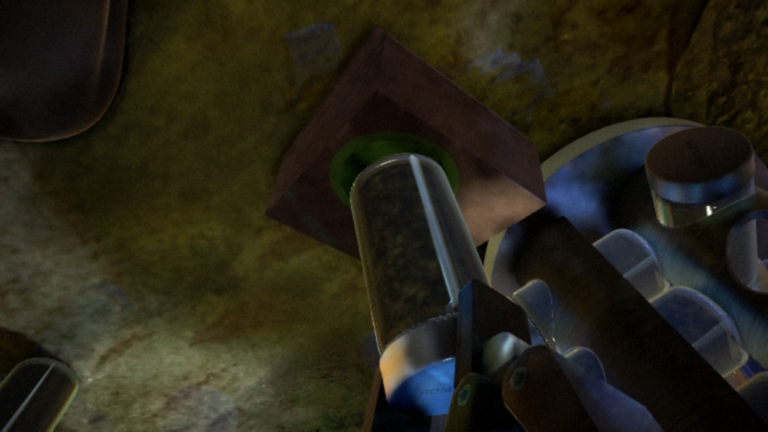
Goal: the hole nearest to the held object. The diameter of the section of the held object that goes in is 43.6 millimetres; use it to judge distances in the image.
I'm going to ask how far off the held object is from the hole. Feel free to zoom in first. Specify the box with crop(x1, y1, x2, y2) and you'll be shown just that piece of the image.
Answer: crop(200, 12, 620, 432)
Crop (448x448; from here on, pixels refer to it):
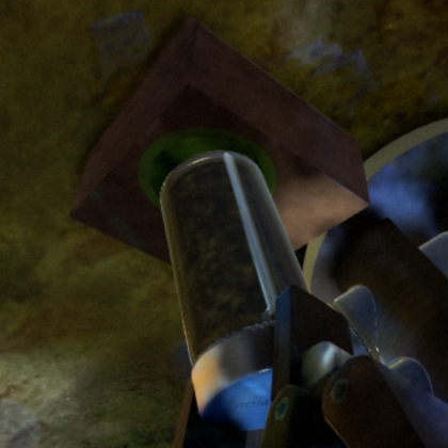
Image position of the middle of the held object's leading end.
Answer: [210, 188]
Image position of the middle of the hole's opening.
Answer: [206, 181]
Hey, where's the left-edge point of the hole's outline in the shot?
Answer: [149, 175]
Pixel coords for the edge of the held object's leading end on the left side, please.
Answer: [160, 193]
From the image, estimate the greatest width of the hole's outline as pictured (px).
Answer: 115
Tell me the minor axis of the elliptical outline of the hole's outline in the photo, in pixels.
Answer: 81
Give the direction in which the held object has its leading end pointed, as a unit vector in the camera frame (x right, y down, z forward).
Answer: [-0.18, -0.72, 0.67]
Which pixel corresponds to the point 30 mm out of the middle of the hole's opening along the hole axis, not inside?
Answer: [200, 236]
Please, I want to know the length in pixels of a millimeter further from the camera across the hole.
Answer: 1.6
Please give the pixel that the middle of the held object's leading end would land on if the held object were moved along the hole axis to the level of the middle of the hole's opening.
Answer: [212, 176]
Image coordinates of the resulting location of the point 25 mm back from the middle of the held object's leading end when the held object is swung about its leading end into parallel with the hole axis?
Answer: [206, 236]
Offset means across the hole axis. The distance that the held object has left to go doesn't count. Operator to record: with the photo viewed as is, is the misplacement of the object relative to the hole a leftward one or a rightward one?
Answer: Rightward
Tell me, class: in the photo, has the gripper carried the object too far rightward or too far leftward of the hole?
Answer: It has carried it too far rightward.
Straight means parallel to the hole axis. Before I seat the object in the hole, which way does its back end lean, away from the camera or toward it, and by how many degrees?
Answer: Toward the camera, by 4 degrees.
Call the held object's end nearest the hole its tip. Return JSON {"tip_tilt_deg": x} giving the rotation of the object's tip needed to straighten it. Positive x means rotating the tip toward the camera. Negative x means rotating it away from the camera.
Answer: {"tip_tilt_deg": 4}
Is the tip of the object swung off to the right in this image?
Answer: No.
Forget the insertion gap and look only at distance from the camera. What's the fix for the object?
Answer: Move it away from the camera.
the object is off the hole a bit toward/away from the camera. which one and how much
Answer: toward, 3 mm
